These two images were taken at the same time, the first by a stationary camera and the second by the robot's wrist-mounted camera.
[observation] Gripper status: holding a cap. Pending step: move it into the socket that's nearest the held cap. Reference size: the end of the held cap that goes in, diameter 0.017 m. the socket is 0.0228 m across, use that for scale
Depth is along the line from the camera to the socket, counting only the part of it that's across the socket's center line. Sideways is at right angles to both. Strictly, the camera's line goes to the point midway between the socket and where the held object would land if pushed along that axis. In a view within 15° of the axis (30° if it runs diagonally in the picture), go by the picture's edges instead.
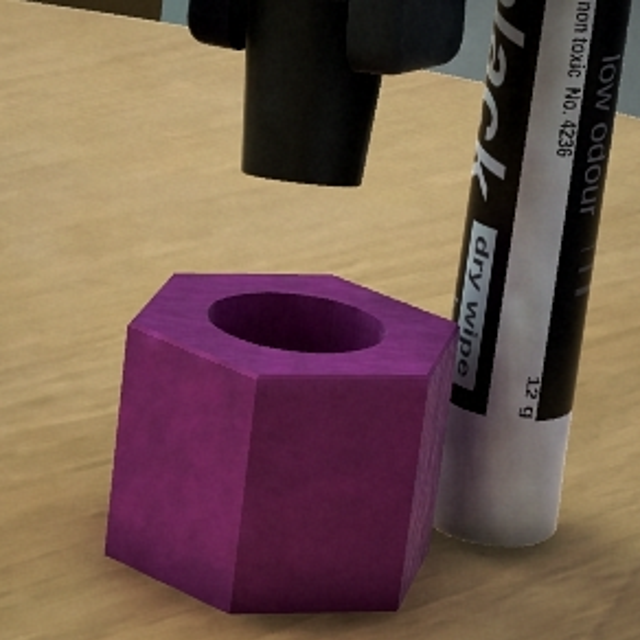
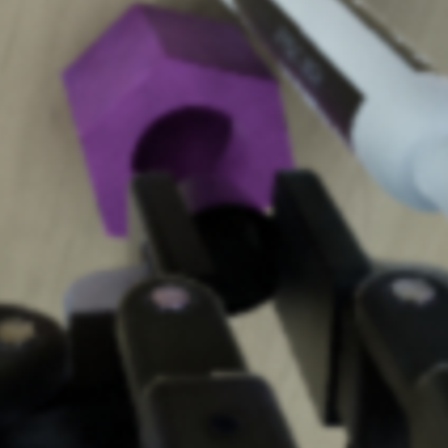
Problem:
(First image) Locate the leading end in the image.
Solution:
(300, 179)
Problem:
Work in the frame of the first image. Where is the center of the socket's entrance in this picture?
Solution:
(296, 322)
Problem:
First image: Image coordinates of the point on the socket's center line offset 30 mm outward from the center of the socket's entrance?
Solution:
(324, 93)
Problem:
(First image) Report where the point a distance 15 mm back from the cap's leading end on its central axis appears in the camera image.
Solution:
(314, 59)
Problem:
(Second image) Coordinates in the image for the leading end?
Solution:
(206, 214)
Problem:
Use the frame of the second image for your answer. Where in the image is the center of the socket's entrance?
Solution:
(191, 160)
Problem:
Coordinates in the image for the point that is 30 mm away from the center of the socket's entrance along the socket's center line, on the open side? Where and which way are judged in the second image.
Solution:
(231, 243)
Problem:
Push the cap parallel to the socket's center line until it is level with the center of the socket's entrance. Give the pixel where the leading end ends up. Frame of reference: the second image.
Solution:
(183, 165)
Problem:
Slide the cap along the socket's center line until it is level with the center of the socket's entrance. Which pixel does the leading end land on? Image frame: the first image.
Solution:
(284, 321)
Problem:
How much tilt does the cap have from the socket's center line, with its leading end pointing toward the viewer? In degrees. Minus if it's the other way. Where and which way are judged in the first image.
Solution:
13
